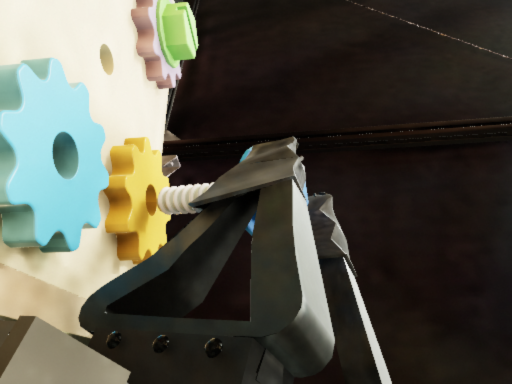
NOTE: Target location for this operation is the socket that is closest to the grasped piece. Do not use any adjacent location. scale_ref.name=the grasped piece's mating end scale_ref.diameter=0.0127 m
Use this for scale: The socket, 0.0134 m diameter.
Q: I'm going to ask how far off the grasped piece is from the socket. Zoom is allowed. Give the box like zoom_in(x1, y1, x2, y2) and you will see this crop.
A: zoom_in(120, 160, 220, 260)
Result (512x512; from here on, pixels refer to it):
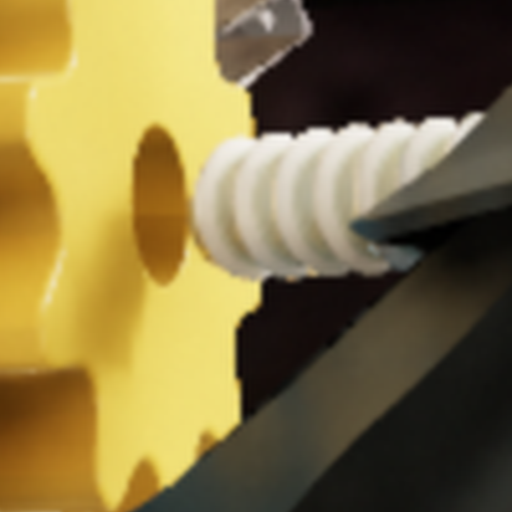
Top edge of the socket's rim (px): (157, 123)
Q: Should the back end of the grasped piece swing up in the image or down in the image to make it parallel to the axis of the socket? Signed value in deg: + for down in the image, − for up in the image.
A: 1
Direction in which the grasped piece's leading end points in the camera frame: [-0.86, 0.07, 0.50]
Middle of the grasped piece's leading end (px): (228, 203)
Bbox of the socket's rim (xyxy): [131, 125, 189, 286]
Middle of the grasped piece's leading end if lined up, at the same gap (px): (243, 200)
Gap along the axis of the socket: 7 mm
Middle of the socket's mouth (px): (161, 205)
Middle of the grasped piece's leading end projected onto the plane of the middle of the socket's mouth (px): (144, 208)
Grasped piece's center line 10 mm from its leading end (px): (323, 195)
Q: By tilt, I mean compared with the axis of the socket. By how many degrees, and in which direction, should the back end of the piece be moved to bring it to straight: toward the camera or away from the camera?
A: 23°, away from the camera
